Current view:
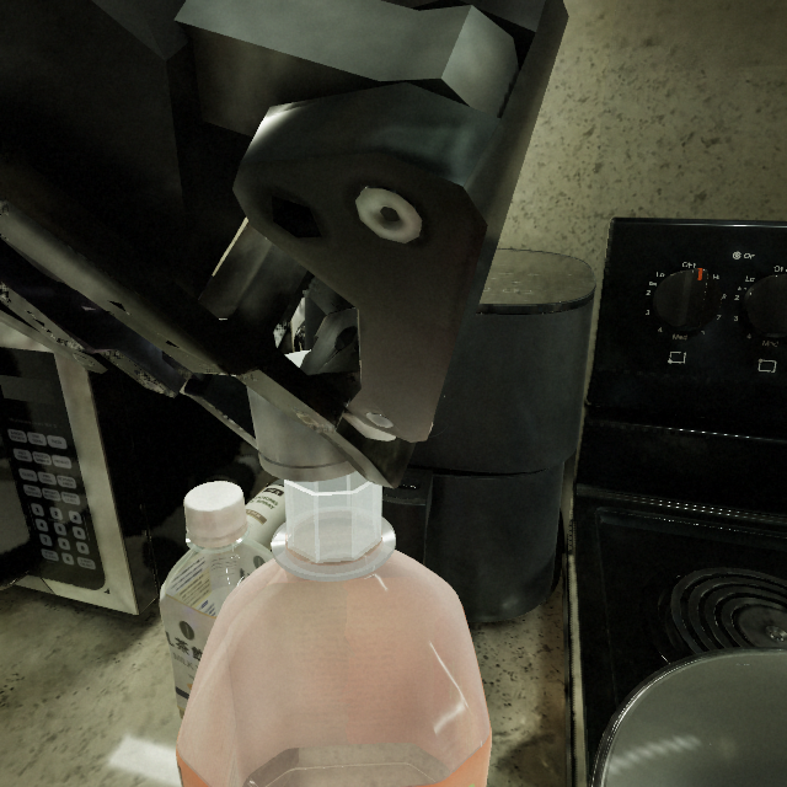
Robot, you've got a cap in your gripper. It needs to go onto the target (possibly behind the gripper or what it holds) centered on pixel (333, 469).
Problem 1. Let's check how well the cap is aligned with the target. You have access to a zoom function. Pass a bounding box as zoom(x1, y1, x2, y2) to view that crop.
zoom(230, 370, 440, 580)
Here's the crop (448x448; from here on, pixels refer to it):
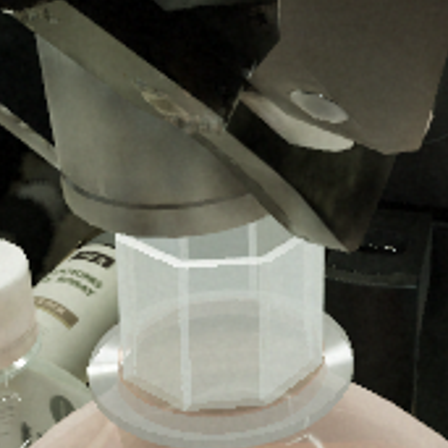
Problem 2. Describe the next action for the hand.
Tilt the cap's rear end 5.7 deg right and 2.8 deg away from the camera, pivoting on its lower end. Shift the cap 3.0 mm right and 3.2 mm towards the camera. Then guide it straight on.
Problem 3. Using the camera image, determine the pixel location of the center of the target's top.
(220, 211)
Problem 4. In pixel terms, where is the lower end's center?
(194, 171)
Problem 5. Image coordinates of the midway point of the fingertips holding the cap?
(241, 144)
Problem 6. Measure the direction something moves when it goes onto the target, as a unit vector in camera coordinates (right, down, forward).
[-0.01, 0.93, 0.36]
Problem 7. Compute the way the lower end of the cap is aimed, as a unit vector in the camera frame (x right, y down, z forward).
[0.08, 0.91, 0.42]
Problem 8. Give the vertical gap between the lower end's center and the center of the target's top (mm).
4.1
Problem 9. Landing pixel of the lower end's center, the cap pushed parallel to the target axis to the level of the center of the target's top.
(196, 200)
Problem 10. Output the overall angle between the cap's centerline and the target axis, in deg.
6.4
